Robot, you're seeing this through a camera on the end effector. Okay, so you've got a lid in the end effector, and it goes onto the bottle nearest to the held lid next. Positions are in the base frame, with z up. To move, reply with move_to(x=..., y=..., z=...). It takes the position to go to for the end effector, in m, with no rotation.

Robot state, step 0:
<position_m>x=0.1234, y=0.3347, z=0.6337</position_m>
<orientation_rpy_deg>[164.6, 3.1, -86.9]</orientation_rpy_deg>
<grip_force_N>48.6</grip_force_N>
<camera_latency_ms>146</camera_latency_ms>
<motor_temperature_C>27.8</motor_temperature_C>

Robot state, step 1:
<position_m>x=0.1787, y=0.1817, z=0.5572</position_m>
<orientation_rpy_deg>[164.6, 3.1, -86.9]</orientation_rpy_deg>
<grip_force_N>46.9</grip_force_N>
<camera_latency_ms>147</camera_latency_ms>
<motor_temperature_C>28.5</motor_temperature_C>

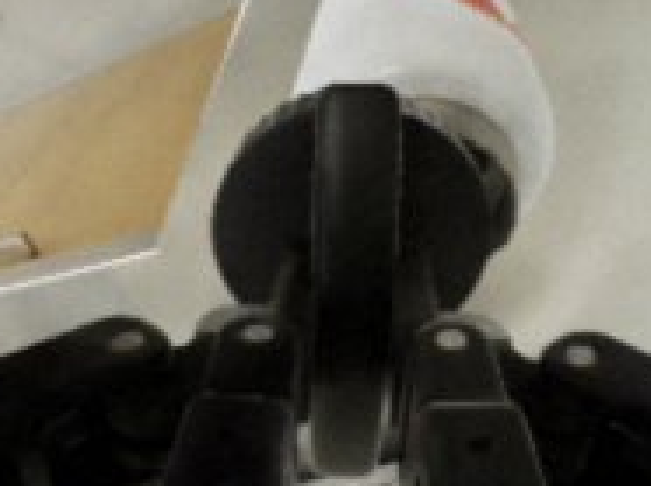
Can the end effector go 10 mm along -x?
move_to(x=0.1687, y=0.1817, z=0.5572)
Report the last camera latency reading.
147 ms
